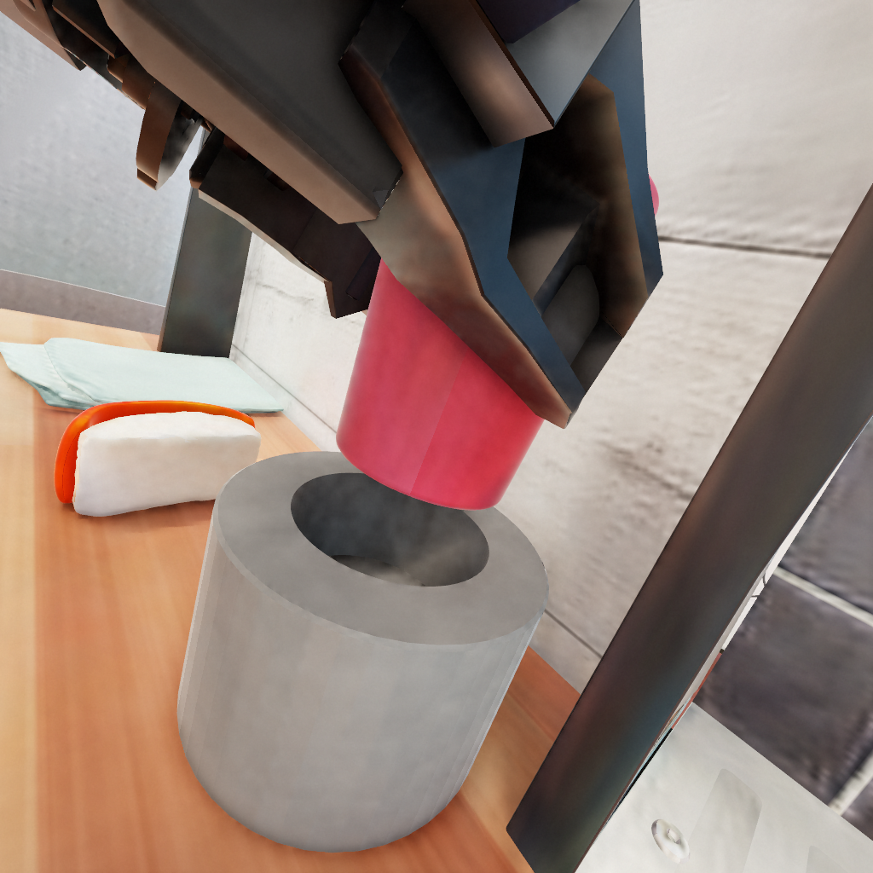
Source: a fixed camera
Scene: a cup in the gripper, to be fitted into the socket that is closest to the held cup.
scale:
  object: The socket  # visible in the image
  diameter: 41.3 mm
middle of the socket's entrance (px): [394, 519]
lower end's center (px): [418, 467]
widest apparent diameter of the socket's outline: 205 px
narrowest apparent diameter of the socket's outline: 100 px
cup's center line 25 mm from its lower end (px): [466, 345]
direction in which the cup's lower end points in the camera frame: [-0.36, 0.91, 0.22]
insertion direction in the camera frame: [-0.31, 0.91, 0.27]
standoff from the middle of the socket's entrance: 12.8 mm
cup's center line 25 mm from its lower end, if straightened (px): [459, 343]
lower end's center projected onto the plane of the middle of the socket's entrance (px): [400, 523]
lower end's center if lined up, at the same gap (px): [412, 463]
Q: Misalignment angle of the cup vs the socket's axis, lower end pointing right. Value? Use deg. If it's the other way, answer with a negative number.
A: -3
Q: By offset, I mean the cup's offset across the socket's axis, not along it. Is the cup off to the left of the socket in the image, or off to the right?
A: It's off to the right.
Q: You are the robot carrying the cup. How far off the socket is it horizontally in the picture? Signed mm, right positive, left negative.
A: +1.4 mm
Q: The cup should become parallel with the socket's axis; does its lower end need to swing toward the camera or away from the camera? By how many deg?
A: away, 2 degrees
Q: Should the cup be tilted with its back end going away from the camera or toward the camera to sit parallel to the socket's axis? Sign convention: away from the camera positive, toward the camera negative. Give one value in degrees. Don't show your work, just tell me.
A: -2
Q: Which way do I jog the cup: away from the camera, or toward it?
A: away
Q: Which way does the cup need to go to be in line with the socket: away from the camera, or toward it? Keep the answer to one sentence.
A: It needs to go away from the camera.
